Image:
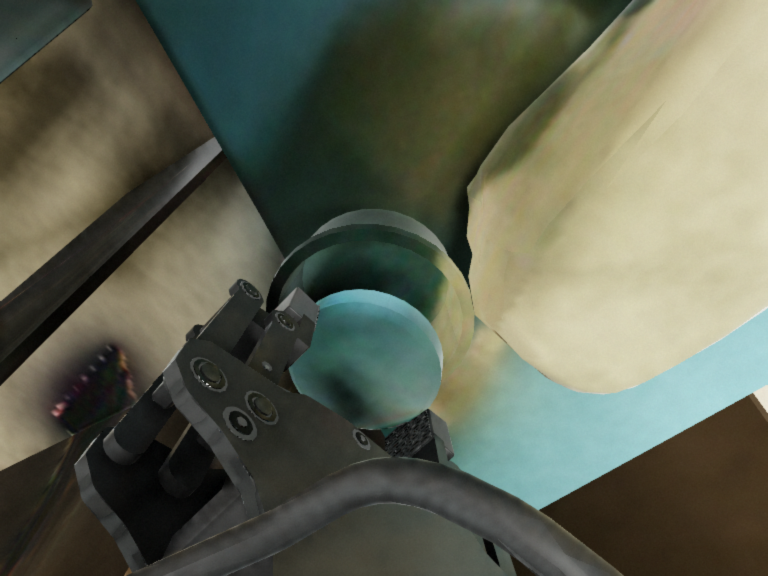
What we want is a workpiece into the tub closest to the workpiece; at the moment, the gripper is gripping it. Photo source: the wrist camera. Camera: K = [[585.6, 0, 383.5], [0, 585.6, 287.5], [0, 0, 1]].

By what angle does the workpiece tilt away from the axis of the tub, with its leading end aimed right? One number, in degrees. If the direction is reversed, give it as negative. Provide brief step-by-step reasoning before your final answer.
Leading end at (368, 351)
10 mm back along its center line: (362, 371)
If it were straight, that would be at (366, 373)
The difference has a component of 3.7 px left
At about 3.58 px/mm, that's 3.7 / 3.58 = 1.0 mm
Its rear end leans asin(1.0 / 10) = 6° that way, so its leading end points right
Answer: 6

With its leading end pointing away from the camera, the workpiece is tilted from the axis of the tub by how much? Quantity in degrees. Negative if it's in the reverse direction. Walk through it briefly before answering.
If it were straight, the workpiece would be seen about 37° from end-on
It's seen about 37° from end-on
Its rear end leans 37 - 37 = 0°
Answer: 0

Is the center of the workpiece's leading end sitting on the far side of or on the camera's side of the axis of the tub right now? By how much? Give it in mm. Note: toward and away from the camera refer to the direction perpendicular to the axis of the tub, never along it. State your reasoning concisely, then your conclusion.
Leading end at (368, 351), tub at (369, 323)
Gap along the axis ≈ 28.5 mm
Pushed straight in, it lands at (375, 300)
Its miss has a component of 24.2 px towards the camera
Scale that way ≈ 2.45 px/mm
Offset = 24.2 / 2.45 = 9.9 mm
Answer: 9.9 mm to the camera's side
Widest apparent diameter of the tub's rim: 186 px
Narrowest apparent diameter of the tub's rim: 153 px
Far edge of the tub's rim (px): (359, 393)
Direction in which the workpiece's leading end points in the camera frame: [0.16, -0.48, 0.86]
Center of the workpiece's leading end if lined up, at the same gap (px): (361, 376)
